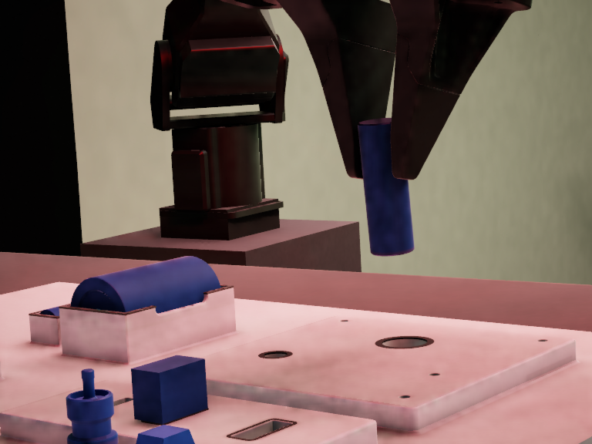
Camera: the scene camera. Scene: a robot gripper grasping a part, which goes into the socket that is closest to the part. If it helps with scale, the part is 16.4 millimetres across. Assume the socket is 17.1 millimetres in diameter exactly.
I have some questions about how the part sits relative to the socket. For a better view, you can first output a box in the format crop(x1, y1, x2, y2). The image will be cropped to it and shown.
crop(180, 94, 530, 444)
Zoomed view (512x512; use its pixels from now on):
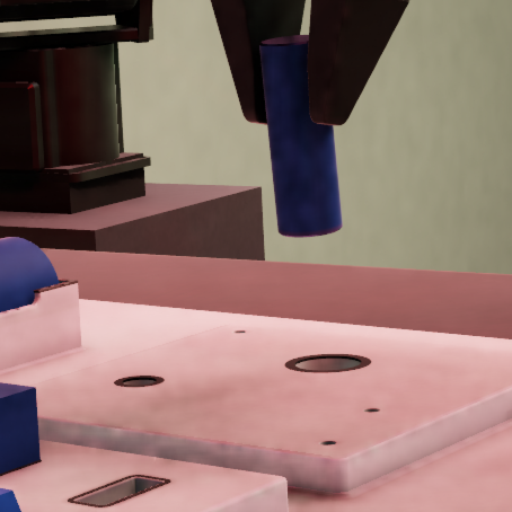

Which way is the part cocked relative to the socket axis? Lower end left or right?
Right

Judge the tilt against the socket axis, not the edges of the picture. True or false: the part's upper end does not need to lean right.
false

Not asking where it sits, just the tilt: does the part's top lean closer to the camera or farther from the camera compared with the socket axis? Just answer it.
Closer

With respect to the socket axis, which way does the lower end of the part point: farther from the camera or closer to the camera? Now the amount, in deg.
3° farther

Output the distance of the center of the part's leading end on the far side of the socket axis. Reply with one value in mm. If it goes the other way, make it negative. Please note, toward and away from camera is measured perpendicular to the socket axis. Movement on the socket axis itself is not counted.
-1

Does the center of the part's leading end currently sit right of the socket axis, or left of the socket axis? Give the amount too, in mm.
3 mm left

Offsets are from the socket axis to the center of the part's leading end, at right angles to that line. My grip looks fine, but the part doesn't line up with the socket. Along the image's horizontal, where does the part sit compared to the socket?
To the left of it.
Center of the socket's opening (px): (327, 363)
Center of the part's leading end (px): (310, 230)
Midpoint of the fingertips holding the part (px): (300, 124)
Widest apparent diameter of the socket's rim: 67 px
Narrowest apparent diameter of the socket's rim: 14 px
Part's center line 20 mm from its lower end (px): (303, 153)
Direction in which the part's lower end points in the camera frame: [0.11, 0.98, 0.18]
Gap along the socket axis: 35 mm
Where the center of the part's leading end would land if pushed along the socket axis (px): (316, 364)
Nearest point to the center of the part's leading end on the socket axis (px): (321, 229)
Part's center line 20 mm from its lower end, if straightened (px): (307, 152)
